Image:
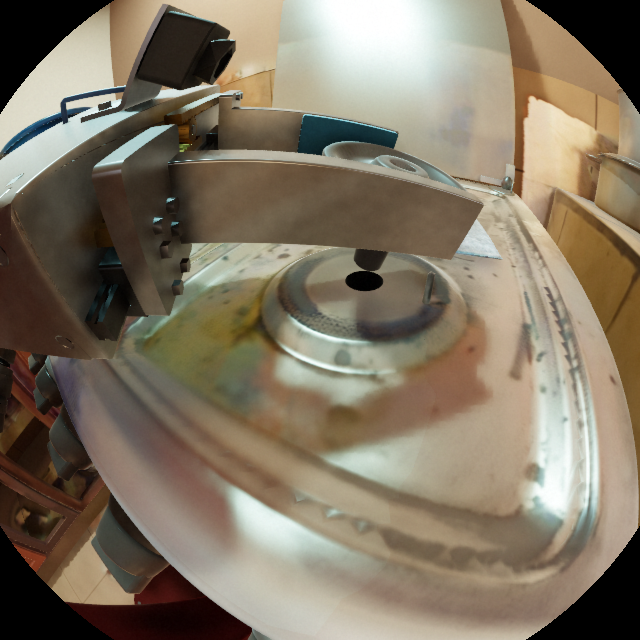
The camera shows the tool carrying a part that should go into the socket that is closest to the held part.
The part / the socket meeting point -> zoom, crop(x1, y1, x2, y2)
crop(310, 230, 410, 330)
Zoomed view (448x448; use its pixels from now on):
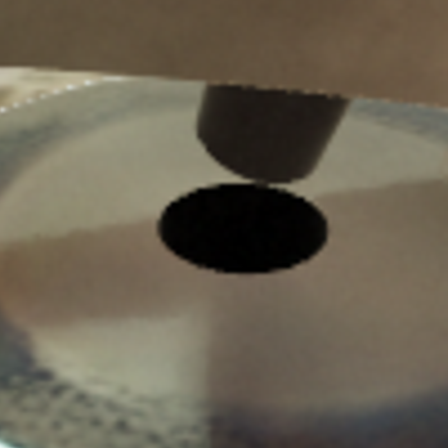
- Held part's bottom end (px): (255, 144)
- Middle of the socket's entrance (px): (243, 226)
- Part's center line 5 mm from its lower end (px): (268, 111)
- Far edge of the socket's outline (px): (244, 183)
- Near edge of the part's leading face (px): (251, 186)
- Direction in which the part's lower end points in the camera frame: [-0.16, 0.59, 0.79]
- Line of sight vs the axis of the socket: 58°
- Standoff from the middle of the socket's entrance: 14.3 mm
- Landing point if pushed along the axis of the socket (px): (253, 249)
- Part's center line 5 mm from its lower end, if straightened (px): (256, 105)
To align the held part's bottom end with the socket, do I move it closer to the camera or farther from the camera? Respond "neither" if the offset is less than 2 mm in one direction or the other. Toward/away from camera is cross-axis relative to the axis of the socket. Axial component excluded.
Farther
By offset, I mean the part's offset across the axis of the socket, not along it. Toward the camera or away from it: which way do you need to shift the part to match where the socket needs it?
Away
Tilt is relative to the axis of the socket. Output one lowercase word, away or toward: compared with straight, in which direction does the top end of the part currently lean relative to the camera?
toward
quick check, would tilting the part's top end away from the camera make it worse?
no
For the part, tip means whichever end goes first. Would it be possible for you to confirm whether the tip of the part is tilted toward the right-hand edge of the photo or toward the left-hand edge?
It is tilted toward the left-hand edge.
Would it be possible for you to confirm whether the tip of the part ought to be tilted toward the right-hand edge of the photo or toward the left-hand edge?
It ought to be tilted toward the right-hand edge.
